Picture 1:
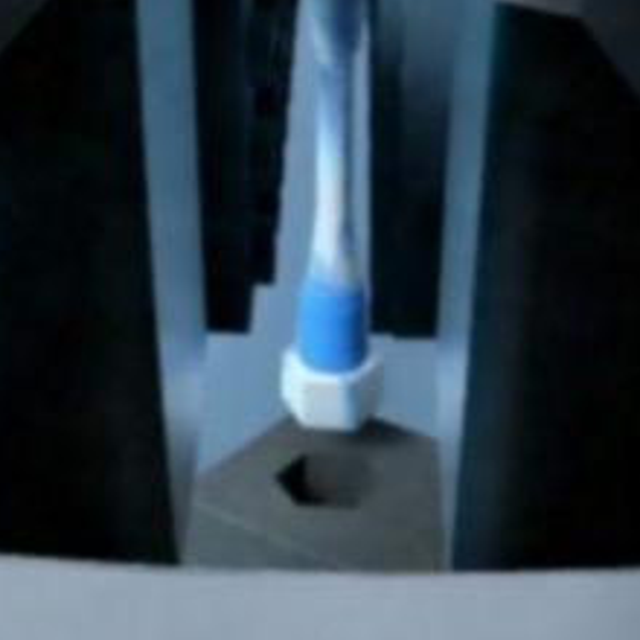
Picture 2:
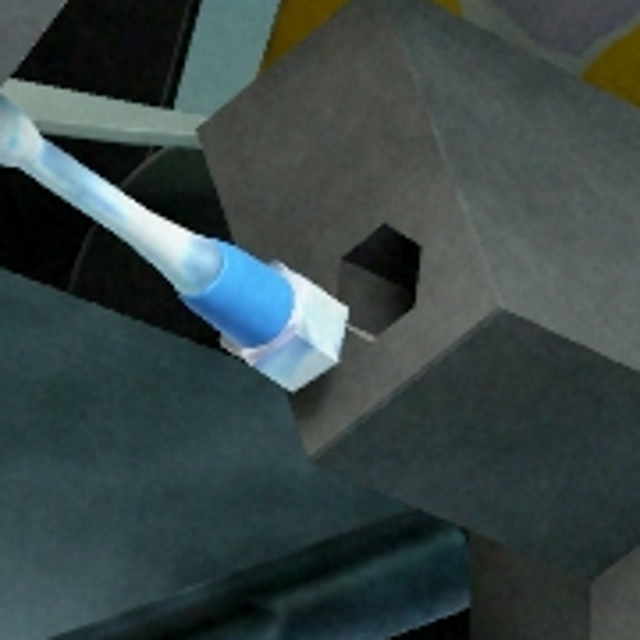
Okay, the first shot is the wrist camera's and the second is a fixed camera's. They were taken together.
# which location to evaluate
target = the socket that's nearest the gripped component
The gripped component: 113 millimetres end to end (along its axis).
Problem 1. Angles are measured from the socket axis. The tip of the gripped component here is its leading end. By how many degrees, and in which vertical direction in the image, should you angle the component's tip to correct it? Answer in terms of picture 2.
8° up
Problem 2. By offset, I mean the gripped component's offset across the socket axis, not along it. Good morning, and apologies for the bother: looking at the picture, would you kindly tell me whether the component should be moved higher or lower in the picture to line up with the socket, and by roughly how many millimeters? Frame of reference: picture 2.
Higher, by 7 mm
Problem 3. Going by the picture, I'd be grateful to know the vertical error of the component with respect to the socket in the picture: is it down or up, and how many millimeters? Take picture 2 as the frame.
Down, 7 mm
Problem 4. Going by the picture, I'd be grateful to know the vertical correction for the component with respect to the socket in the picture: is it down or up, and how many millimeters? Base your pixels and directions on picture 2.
Up, 7 mm
